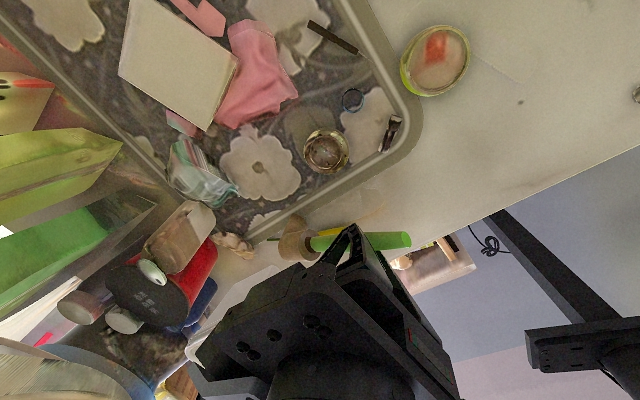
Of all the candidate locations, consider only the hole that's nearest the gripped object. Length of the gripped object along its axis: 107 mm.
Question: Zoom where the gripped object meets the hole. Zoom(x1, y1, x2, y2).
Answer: zoom(260, 190, 360, 290)
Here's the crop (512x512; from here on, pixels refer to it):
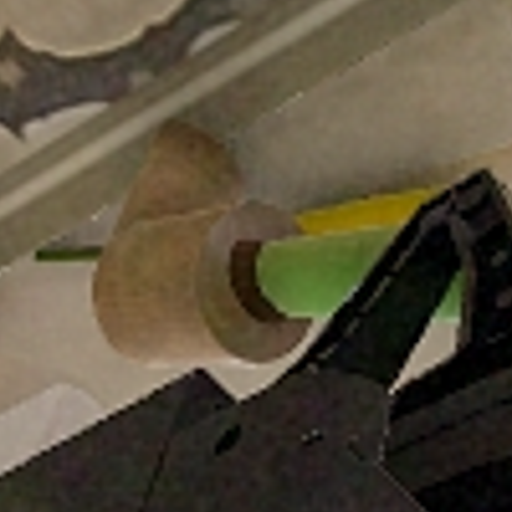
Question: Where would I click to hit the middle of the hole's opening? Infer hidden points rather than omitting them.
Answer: (260, 281)
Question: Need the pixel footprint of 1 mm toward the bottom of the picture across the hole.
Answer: 5.3
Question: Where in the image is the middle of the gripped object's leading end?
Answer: (278, 280)
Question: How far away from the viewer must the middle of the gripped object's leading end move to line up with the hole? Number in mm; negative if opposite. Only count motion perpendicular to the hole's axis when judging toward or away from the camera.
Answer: 0
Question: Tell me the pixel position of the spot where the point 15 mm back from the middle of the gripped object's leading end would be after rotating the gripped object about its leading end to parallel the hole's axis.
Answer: (329, 274)
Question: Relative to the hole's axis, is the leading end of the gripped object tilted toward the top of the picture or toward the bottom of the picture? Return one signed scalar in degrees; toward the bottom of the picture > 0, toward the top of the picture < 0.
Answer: -1.3
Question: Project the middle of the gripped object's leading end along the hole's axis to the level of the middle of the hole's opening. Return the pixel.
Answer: (262, 281)
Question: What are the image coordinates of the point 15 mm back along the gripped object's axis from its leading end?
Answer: (321, 277)
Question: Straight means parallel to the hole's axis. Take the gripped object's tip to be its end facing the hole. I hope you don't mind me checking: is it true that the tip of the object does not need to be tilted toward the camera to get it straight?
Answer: No
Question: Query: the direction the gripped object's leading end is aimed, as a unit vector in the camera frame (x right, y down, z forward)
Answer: [-0.54, 0.18, 0.82]
